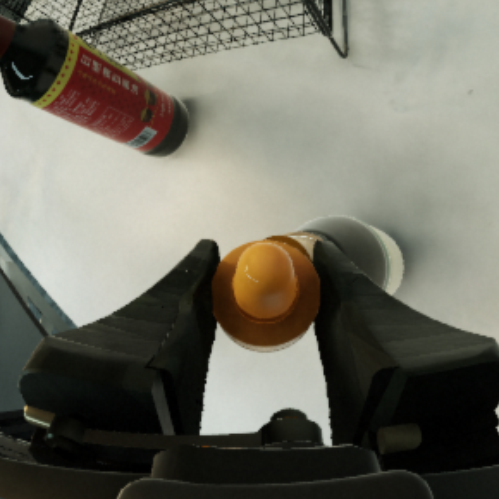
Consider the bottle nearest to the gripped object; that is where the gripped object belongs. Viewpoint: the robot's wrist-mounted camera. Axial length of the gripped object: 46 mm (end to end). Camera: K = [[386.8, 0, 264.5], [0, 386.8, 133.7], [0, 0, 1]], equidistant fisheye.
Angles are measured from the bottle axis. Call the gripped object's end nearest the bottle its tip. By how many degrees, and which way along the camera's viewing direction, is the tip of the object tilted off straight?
27° away from the camera

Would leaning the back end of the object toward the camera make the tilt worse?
Yes

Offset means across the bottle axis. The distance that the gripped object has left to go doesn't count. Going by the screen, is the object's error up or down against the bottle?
The error is down on the screen.

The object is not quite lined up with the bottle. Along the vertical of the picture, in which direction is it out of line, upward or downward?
Downward

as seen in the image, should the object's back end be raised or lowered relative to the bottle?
it should be lowered.

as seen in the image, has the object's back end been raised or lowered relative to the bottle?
it's been raised.
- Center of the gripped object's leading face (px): [265, 303]
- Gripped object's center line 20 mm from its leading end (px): [265, 290]
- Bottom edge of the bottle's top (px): [281, 308]
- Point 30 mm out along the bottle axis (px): [232, 272]
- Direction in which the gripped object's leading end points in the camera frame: [0.00, 0.58, 0.82]
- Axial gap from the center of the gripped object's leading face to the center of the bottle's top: 1.2 cm
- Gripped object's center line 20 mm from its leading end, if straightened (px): [232, 309]
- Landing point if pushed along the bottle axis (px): [280, 301]
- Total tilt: 29 degrees
